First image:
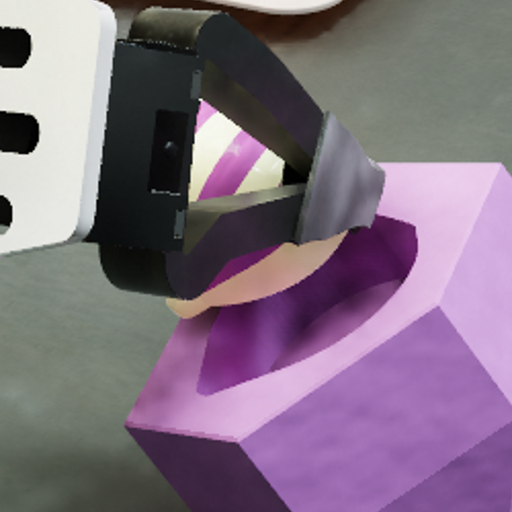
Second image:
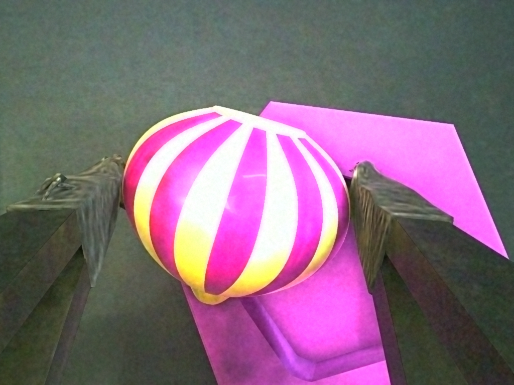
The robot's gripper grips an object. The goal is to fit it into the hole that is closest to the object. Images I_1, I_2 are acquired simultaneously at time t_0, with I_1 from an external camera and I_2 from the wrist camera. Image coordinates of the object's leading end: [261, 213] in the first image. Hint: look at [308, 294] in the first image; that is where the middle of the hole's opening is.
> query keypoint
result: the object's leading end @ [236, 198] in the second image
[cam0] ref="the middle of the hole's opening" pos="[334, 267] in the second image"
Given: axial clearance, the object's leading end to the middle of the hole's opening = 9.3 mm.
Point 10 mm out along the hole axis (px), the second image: [333, 272]
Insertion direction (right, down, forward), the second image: [0.18, 0.01, 0.98]
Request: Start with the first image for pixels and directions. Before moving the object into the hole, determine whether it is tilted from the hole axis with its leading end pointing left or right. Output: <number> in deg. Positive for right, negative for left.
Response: 8
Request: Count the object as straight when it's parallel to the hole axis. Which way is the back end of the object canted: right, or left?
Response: It's canted left.
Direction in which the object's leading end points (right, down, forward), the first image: [0.58, 0.49, 0.65]
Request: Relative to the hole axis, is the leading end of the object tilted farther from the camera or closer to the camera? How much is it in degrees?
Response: Farther, 19°
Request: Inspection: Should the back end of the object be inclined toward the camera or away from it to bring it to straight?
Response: The back end should be inclined 19° away from the camera.
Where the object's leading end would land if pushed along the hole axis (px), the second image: [243, 198]
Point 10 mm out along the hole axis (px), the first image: [281, 258]
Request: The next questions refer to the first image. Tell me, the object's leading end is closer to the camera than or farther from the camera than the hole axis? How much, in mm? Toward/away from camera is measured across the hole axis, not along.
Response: Farther, 30.3 mm
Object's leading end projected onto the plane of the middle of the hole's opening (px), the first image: [286, 245]
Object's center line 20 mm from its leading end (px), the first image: [207, 162]
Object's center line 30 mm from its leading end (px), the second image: [236, 241]
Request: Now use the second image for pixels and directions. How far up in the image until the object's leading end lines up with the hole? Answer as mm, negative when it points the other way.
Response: -18.2
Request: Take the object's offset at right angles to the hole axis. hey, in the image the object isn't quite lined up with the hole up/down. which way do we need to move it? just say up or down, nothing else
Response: down
